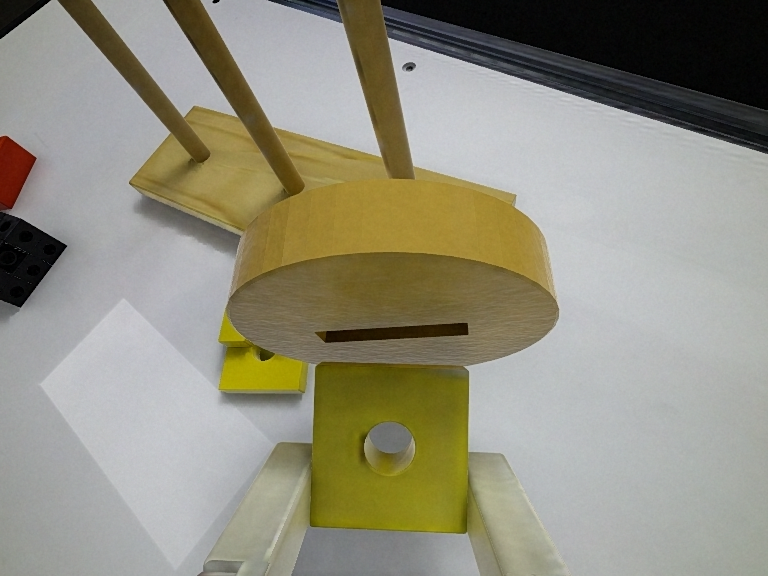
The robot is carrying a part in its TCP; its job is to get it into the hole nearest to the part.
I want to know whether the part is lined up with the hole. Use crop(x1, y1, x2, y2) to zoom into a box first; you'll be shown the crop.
crop(180, 200, 540, 560)
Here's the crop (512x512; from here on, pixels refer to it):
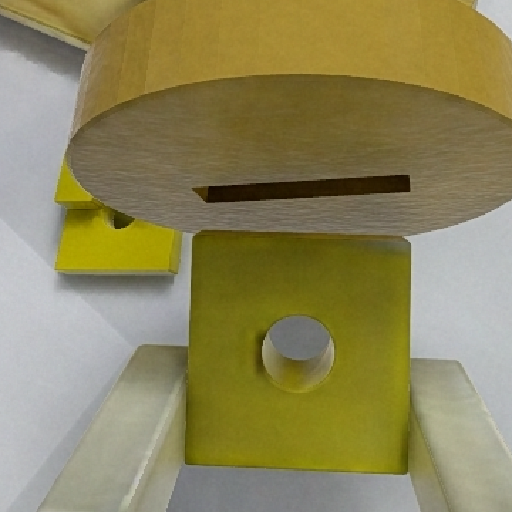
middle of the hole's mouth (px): (300, 189)
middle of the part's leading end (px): (301, 235)
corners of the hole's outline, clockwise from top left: (190, 187), (409, 174), (410, 192), (206, 203)
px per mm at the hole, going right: 4.1
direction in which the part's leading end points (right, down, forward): [0.03, -1.00, 0.05]
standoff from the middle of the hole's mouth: 11 mm
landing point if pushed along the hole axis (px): (301, 190)
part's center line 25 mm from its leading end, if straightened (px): (300, 349)
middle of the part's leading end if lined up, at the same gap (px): (300, 235)
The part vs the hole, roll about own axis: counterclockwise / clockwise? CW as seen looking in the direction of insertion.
clockwise
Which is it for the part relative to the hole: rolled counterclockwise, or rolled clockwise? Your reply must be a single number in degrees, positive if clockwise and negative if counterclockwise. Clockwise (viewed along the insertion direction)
10
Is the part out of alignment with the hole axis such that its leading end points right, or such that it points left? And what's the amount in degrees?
1° right
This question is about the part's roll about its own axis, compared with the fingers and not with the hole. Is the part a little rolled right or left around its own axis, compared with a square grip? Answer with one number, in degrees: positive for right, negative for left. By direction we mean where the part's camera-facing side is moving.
-1
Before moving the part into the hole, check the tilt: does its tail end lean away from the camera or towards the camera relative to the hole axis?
away
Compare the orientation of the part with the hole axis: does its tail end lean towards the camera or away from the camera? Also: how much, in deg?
22° away
